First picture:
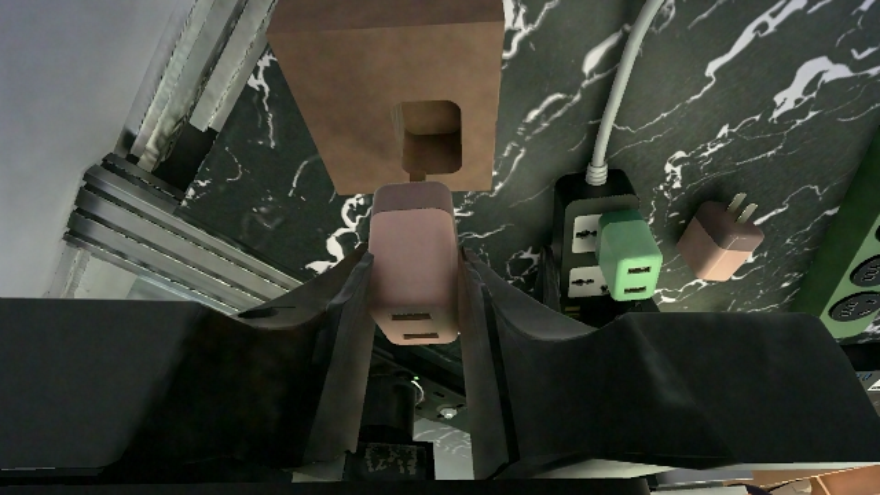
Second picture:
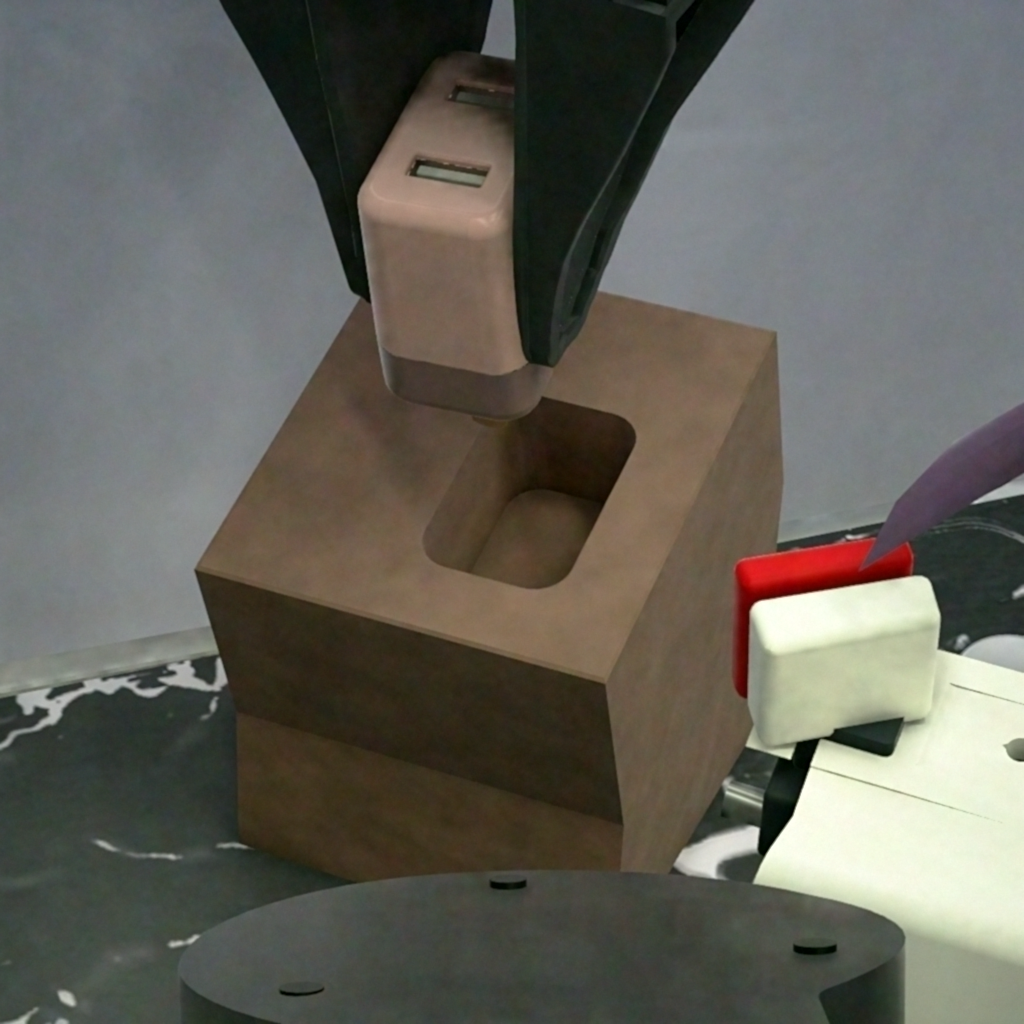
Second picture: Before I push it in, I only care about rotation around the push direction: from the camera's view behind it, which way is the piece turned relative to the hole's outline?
Counterclockwise

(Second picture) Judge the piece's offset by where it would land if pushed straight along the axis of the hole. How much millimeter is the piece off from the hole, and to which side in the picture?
2.2 mm to the left

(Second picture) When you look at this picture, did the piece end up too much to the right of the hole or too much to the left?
left

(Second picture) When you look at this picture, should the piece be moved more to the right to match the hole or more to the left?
right

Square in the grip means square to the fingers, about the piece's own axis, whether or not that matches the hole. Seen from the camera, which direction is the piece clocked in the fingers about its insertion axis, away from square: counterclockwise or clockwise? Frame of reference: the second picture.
counterclockwise

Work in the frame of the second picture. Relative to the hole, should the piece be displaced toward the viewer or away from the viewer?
Toward the viewer

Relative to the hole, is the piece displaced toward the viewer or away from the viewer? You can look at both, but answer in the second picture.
Away from the viewer
